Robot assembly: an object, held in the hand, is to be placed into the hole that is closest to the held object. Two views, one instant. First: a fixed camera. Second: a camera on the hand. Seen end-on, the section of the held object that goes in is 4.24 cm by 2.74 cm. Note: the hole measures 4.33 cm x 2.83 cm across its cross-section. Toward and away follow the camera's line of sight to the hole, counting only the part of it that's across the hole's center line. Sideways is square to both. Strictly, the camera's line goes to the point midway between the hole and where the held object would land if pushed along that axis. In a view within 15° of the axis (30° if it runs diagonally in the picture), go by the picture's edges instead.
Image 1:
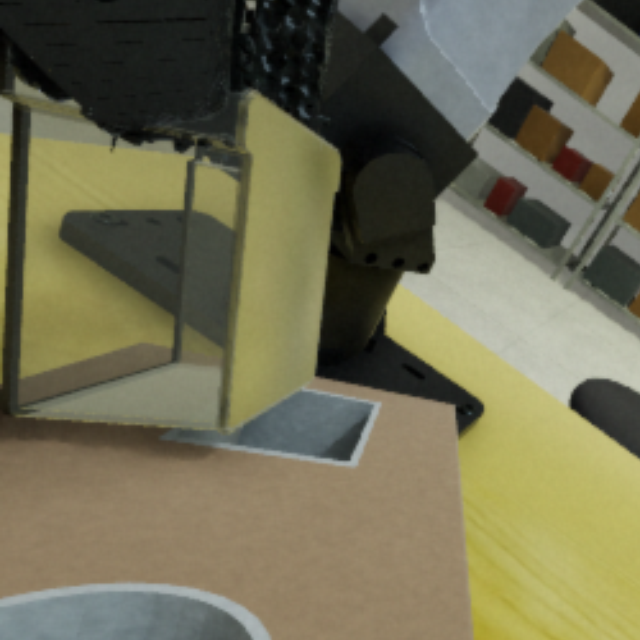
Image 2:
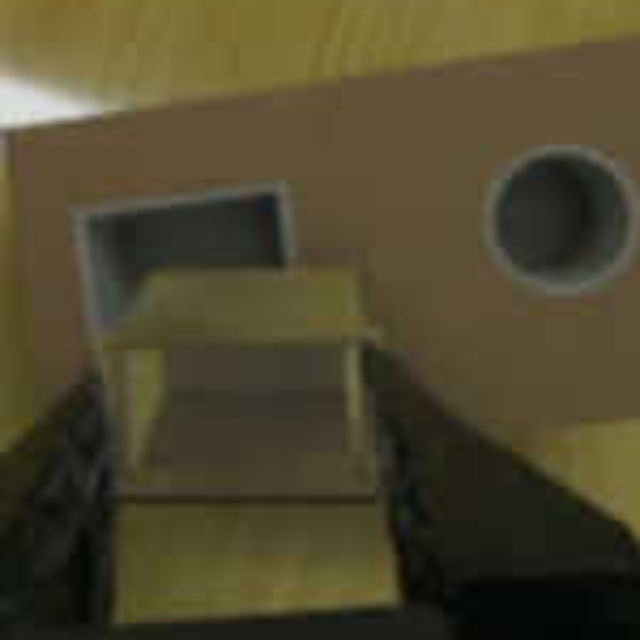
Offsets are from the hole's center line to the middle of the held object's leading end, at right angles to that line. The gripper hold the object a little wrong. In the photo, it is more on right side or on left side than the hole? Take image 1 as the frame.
Left side
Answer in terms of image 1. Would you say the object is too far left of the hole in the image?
Yes
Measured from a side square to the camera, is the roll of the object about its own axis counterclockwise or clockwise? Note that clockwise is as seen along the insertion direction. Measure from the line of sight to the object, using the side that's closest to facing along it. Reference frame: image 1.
Clockwise
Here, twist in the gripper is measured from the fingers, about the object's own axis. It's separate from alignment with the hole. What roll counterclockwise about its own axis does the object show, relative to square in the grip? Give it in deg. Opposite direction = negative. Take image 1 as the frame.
-4.9
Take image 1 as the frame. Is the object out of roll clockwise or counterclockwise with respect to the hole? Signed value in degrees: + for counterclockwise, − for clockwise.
-6.0
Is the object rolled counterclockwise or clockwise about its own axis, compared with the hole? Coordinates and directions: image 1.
Clockwise
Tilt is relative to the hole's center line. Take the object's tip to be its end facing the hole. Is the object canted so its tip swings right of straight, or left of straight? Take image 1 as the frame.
Right
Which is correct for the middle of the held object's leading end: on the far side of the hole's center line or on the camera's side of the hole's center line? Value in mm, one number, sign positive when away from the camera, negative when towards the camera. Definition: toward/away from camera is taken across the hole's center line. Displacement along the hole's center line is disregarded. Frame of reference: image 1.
-9.6
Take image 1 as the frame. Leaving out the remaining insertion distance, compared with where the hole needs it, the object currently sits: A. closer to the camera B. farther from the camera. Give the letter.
A
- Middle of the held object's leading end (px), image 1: (195, 398)
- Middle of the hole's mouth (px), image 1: (296, 416)
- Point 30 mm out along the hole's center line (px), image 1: (331, 293)
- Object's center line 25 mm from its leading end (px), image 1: (205, 271)
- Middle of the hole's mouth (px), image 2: (188, 267)
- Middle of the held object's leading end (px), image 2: (254, 330)
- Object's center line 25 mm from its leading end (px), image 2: (249, 366)
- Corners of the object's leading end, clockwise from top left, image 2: (155, 270), (351, 265), (354, 390), (162, 392)
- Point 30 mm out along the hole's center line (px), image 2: (170, 279)
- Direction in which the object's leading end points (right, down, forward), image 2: [0.12, -0.17, 0.98]
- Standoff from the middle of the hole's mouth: 4.7 mm
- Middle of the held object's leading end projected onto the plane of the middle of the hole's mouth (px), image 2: (256, 327)
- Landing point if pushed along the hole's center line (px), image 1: (188, 421)
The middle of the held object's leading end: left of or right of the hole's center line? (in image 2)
Right
